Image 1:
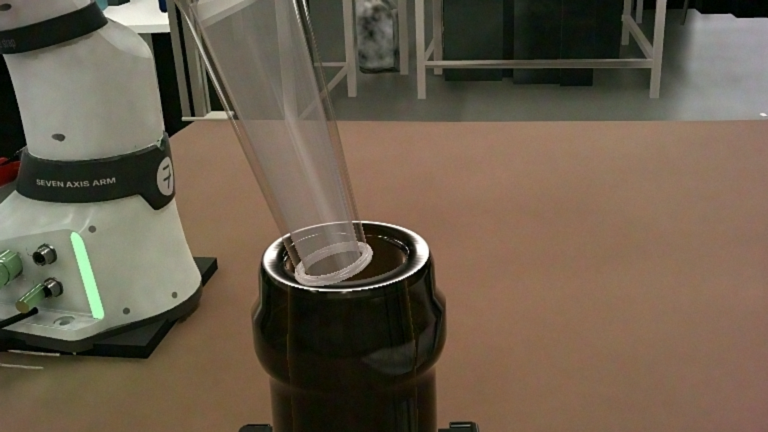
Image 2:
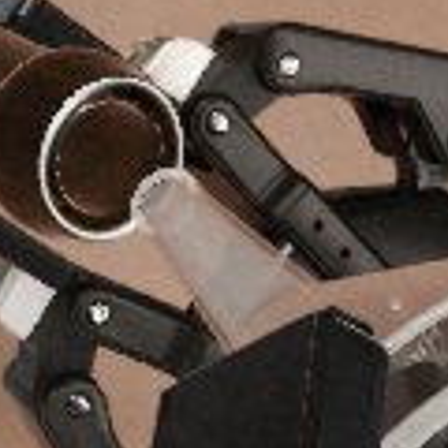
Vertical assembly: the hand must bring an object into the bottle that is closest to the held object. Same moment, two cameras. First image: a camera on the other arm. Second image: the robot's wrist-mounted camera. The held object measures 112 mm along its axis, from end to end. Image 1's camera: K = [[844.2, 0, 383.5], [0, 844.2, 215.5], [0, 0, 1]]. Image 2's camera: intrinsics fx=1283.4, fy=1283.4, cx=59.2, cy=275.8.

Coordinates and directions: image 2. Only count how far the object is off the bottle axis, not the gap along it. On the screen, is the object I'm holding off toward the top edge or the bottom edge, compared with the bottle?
bottom
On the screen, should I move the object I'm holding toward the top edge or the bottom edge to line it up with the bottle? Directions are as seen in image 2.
top
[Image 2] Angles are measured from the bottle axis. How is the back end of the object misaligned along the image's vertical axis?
Tilted down
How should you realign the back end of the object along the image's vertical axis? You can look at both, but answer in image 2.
Tilt it up
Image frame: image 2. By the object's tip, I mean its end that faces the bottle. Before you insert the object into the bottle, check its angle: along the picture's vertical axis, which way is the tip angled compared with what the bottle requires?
Up
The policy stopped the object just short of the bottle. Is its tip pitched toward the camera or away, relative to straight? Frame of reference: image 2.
Its tip is pitched away from the camera.
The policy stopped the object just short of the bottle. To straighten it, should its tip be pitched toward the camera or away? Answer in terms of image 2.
Its tip should be pitched toward the camera.
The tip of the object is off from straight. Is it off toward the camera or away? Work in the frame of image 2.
away
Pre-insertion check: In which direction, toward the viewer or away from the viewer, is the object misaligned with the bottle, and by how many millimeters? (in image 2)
Away from the viewer, 10.8 mm
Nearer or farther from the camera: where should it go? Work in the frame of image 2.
nearer
